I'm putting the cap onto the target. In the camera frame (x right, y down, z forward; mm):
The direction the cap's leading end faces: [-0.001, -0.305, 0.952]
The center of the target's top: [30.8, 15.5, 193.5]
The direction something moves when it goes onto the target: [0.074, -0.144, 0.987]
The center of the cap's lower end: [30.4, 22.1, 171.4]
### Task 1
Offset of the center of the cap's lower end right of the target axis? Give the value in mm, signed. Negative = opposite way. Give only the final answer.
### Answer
+1.3
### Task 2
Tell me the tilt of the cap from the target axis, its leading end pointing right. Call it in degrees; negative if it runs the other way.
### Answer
-4.2
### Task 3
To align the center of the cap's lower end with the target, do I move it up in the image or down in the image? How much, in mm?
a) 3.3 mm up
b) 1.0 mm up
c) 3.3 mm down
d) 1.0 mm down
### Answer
a
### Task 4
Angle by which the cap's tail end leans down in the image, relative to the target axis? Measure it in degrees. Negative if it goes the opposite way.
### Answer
+9.4
